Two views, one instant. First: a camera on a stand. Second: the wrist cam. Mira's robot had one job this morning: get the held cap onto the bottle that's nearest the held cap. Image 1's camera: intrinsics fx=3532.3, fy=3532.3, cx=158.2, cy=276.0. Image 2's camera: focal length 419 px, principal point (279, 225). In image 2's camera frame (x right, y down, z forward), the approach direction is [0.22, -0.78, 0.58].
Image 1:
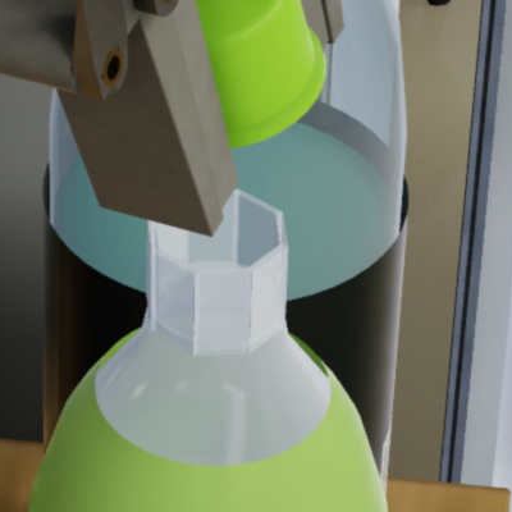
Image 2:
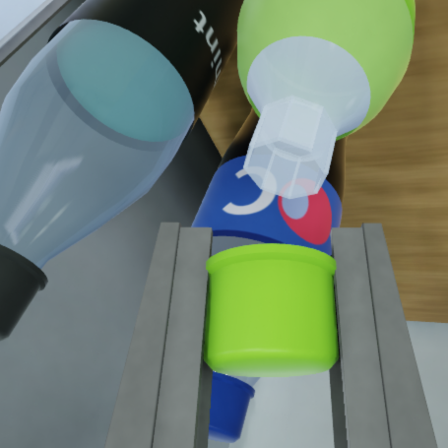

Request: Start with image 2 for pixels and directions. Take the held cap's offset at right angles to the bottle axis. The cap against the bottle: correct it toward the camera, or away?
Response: away
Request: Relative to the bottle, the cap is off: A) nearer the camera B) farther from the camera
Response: A
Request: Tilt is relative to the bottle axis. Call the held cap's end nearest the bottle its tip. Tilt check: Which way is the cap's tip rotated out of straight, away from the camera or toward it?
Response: The tip is rotated 7° toward the camera.
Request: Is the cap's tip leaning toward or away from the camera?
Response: It's leaning toward the camera.
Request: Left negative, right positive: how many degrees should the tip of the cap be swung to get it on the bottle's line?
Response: 15°
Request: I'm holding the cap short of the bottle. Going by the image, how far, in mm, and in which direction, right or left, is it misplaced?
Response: 4 mm, right
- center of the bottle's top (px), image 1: (217, 230)
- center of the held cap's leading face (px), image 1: (234, 82)
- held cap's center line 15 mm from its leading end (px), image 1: (215, 20)
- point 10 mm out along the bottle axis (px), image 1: (219, 187)
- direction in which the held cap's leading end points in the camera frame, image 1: [0.23, 0.67, 0.71]
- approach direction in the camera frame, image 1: [-0.02, 0.78, 0.63]
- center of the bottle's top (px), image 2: (284, 170)
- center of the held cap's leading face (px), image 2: (271, 271)
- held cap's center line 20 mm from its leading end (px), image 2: (271, 355)
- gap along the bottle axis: 38 mm
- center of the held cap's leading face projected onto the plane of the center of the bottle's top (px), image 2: (300, 162)
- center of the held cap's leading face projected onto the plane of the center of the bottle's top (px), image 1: (228, 252)
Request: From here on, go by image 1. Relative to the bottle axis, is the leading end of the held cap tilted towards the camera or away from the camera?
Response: away
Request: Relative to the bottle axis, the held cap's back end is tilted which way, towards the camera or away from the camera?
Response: towards
